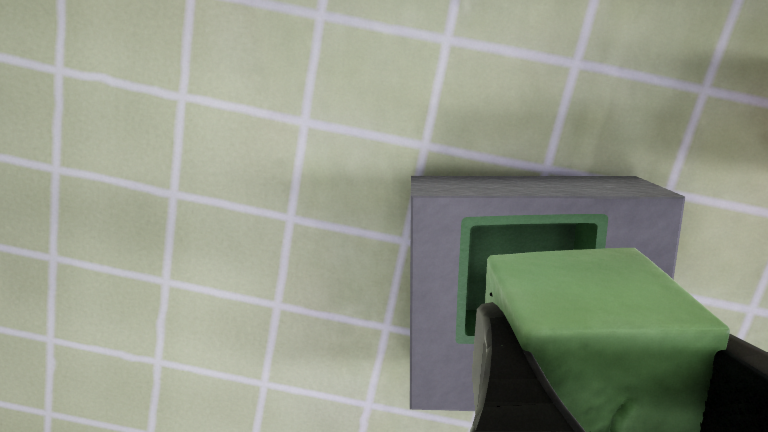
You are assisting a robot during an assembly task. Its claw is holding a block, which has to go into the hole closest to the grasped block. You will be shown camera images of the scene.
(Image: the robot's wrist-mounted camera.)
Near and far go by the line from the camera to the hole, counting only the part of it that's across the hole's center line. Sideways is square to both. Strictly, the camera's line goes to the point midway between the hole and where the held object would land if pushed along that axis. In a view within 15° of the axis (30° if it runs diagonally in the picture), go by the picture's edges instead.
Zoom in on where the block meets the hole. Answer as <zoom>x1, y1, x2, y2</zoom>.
<zoom>270, 42, 660, 432</zoom>
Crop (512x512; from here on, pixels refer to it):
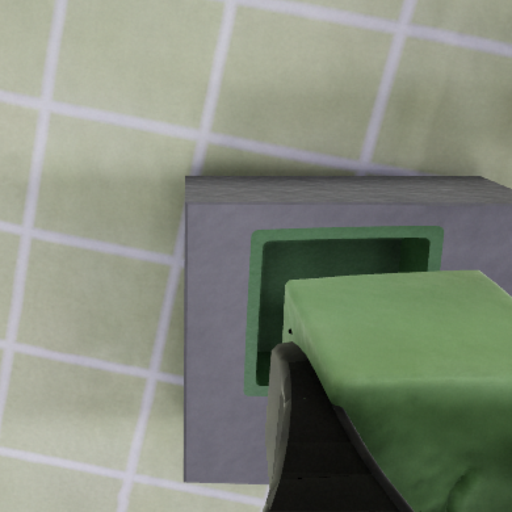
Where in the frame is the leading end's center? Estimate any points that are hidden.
(375, 360)
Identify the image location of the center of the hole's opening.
(339, 314)
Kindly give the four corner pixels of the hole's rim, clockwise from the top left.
(260, 236), (430, 238), (415, 388), (255, 385)
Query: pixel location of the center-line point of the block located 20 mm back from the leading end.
(417, 421)
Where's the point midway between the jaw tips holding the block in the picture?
(387, 380)
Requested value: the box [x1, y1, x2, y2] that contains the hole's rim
[255, 236, 430, 388]
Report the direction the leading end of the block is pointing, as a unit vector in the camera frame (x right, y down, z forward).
[0.00, -0.29, 0.96]
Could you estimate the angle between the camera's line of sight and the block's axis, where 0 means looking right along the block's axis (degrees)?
33 deg
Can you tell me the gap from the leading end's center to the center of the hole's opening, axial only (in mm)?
43.1 mm
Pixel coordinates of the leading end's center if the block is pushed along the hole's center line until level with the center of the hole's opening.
(328, 283)
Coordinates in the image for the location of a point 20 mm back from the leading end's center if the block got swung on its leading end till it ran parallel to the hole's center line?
(410, 417)
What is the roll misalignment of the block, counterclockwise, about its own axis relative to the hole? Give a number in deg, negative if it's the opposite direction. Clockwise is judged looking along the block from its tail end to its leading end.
1
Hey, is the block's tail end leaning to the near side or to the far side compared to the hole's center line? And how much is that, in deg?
far side, 4 deg
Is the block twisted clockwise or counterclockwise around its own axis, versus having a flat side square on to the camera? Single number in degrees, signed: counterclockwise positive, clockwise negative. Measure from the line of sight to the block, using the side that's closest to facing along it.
-34
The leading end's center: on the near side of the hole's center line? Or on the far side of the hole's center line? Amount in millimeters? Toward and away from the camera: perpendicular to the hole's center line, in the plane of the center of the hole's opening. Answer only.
near side, 8.6 mm
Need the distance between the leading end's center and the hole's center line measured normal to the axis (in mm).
8.8 mm
